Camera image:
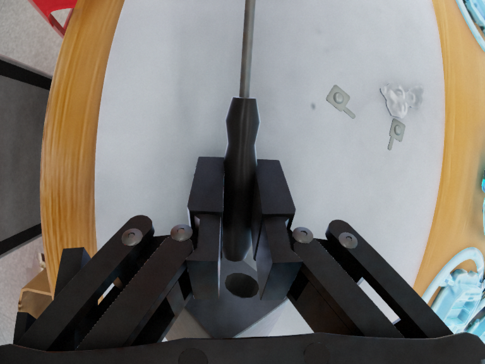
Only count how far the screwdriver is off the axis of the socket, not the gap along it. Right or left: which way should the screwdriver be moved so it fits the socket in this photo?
right
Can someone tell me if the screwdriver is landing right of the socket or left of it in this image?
It's landing left of it.
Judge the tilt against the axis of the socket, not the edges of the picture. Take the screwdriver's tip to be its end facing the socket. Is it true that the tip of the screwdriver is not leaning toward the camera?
Yes
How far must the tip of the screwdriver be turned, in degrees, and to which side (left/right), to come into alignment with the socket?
10.0 degrees, left
